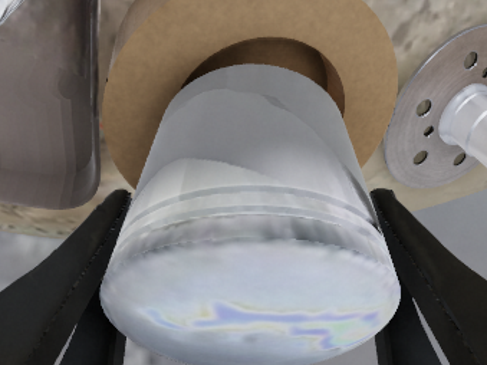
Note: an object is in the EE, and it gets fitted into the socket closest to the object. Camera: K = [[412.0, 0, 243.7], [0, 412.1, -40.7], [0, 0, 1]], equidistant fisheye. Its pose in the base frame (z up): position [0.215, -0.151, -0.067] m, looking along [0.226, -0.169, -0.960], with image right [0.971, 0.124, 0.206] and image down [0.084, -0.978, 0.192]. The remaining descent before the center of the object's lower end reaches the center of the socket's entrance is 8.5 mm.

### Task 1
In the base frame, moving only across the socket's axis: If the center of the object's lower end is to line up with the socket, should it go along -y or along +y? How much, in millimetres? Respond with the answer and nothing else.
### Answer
4 mm +y
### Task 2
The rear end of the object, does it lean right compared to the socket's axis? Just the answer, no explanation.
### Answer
no
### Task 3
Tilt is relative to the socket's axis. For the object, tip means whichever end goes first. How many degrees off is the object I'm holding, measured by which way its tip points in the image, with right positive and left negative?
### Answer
12°
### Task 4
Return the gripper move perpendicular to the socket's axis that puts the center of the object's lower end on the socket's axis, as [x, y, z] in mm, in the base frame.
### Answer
[4.6, 3.8, 0.0]
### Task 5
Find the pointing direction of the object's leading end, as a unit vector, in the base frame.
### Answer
[0.21, 0.05, -0.98]
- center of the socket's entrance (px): x=261, y=122
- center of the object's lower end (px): x=252, y=147
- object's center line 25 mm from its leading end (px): x=253, y=204
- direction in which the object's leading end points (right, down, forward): [0.01, -0.21, 0.98]
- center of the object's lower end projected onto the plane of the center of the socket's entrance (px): x=246, y=132
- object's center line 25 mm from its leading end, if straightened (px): x=273, y=201
